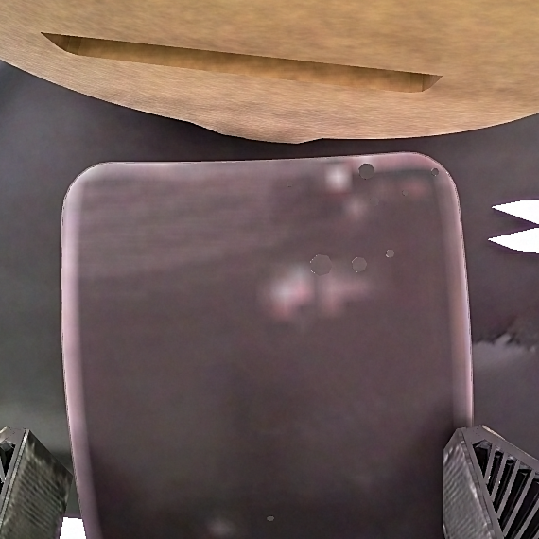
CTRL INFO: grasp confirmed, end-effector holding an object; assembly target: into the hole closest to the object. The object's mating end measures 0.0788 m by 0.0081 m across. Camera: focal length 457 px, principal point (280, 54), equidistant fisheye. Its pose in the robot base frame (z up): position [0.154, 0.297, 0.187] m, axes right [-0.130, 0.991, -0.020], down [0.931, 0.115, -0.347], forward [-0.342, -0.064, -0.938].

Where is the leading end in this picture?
(258, 163)

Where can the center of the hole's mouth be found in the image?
(230, 63)

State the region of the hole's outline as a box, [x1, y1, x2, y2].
[39, 31, 443, 94]

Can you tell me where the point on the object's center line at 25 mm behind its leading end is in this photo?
(262, 289)

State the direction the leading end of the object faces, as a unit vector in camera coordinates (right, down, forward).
[-0.05, -0.91, 0.42]

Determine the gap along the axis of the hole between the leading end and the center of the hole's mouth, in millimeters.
19.1

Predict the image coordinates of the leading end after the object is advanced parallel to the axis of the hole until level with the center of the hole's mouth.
(270, 73)

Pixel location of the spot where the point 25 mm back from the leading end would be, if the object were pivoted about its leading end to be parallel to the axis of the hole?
(241, 286)

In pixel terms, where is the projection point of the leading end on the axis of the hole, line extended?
(215, 156)

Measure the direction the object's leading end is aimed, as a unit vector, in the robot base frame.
[-0.98, -0.18, -0.07]

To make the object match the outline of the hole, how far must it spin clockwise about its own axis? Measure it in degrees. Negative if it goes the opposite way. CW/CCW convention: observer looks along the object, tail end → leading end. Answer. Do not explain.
-2

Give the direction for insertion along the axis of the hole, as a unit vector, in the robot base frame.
[-1.00, -0.01, 0.00]

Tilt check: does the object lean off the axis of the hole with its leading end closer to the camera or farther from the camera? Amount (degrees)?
6° farther

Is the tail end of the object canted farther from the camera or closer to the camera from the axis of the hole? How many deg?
6° closer

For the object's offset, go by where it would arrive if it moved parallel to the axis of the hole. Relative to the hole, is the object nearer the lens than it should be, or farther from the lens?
Farther

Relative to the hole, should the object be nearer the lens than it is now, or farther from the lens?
Nearer

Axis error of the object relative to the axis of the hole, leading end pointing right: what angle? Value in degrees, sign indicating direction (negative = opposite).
-9

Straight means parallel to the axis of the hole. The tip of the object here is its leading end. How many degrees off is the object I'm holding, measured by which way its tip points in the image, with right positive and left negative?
-9°

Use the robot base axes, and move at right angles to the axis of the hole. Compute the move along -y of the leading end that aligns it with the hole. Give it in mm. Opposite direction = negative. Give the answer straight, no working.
8.1

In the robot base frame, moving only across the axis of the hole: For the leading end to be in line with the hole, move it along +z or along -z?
+z
